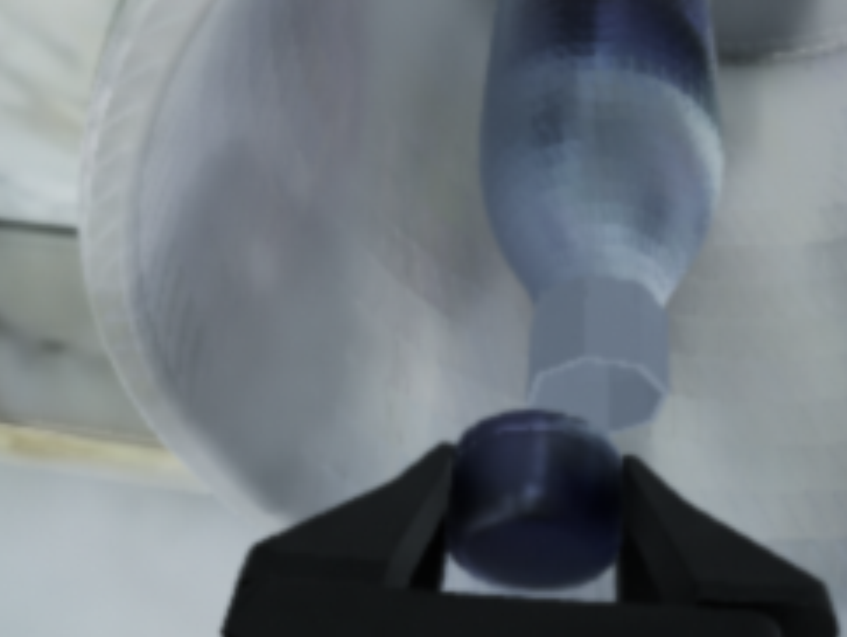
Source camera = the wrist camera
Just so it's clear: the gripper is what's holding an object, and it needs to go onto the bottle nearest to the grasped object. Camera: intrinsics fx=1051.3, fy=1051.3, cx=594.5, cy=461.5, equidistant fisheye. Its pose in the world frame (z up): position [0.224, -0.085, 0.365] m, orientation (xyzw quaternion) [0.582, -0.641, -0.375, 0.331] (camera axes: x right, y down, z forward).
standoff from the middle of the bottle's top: 9.4 mm

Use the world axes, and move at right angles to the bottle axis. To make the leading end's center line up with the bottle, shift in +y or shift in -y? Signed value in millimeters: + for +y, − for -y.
-12.6
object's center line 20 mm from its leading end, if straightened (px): [533, 544]
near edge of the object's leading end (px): [537, 403]

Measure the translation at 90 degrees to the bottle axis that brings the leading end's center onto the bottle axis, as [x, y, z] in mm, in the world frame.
[5.3, -12.6, 0.0]

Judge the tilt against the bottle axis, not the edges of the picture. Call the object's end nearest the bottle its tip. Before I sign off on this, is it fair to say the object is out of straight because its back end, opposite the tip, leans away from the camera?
No

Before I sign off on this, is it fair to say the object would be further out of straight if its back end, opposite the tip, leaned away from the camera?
No
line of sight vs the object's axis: 53.9°
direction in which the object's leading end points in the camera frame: [0.02, -0.81, 0.58]

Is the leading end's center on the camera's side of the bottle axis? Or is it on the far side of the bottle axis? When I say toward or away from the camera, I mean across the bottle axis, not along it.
far side

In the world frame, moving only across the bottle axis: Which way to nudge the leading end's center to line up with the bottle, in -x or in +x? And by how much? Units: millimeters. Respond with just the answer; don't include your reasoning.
+x, 5.3 mm
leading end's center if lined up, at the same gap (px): [597, 438]
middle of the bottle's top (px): [597, 398]
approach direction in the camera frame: [0.01, -0.87, 0.50]
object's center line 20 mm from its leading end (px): [532, 539]

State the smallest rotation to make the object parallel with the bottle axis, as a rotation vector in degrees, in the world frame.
[0, -6, 0]
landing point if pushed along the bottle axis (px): [539, 415]
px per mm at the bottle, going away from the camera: 2.7
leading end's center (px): [537, 454]
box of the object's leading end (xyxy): [456, 403, 619, 500]

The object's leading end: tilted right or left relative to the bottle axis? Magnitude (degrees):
right, 0.4°

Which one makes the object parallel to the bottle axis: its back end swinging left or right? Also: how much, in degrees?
right, 0.4°

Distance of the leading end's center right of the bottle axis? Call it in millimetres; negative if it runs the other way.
-11.8

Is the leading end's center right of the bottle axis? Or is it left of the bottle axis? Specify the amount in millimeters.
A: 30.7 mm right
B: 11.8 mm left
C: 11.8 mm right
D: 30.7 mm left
B
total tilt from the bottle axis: 5.8°
